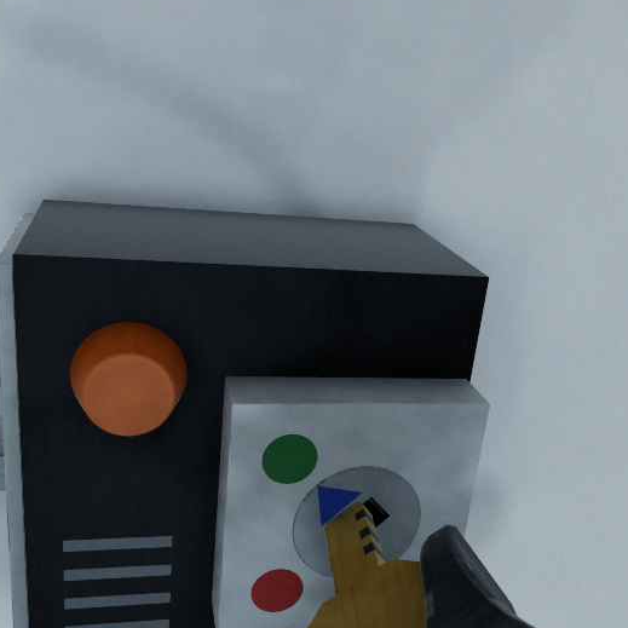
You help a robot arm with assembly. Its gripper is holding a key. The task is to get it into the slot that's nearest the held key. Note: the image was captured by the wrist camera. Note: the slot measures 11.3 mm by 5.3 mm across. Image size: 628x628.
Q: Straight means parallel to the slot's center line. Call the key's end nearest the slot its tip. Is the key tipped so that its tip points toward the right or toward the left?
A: Its tip points toward the right.
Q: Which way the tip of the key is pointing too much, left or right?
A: It points too much to the right.
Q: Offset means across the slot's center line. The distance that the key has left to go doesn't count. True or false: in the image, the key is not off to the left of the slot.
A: False
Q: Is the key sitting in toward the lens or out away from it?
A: in
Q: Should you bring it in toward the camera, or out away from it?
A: Out away from it
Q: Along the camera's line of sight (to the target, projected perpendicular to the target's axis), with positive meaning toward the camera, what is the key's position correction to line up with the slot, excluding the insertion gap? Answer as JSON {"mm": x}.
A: {"mm": -8.8}
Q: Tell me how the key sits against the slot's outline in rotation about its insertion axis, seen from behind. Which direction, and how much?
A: Clockwise, 3 degrees
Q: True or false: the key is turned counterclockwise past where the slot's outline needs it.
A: False
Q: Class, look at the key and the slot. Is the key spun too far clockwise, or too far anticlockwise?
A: clockwise
